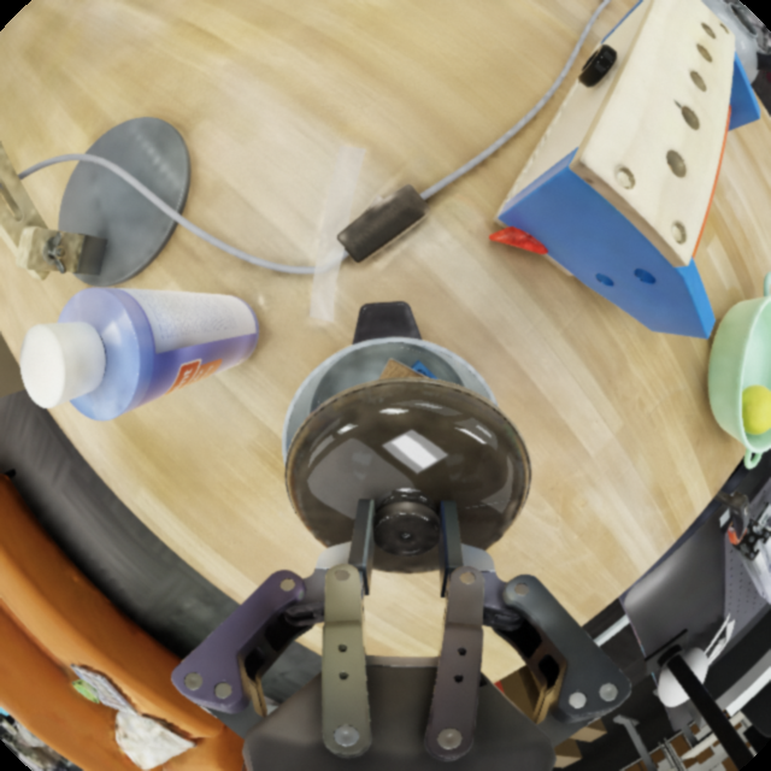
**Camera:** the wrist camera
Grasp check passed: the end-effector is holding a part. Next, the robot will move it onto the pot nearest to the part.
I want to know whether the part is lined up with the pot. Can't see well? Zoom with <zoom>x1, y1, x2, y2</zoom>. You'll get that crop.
<zoom>120, 280, 590, 750</zoom>
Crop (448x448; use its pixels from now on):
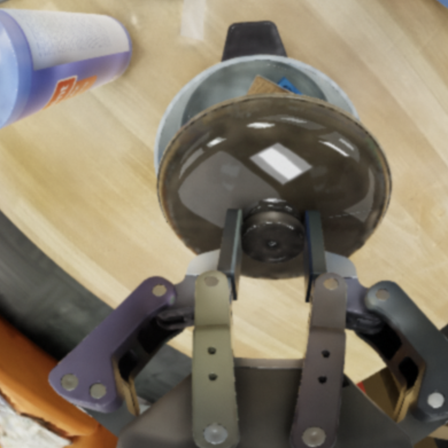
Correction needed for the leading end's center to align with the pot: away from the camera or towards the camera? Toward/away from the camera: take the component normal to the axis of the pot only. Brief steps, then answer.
Leading end at [274, 200], pot at [261, 164]
Gap along the axis ≈ 20.5 mm
Pushed straight on, it lands at [271, 184]
Its miss has a component of 20.8 px away from the camera
Scale that way ≈ 1.57 px/mm
Offset = 20.8 / 1.57 = 13.2 mm
Answer: Towards
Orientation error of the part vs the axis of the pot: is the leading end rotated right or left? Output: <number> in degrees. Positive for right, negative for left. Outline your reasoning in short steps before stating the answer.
Leading end at [274, 200]
30 mm back along its center line: [273, 242]
If it were straight, that would be at [279, 231]
The difference has a component of 7.2 px left
At about 2.2 px/mm, that's 7.2 / 2.2 = 3.3 mm
Its tail end leans asin(3.3 / 30) = 6° that way, so its leading end points right
Answer: 6
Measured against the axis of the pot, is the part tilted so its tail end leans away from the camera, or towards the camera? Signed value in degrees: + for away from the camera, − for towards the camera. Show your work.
If it were straight, the part would be seen about 29° from end-on
It's seen about 41° from end-on
Its tail end leans 41 - 29 = 12° away from the camera, so its leading end points towards the camera
Answer: 12
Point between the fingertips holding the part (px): [273, 224]
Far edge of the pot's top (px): [273, 252]
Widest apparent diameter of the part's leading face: 232 px
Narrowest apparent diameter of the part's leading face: 179 px
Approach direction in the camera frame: [-0.02, -0.20, 0.98]
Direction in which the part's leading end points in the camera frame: [0.06, -0.41, 0.91]
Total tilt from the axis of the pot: 13°
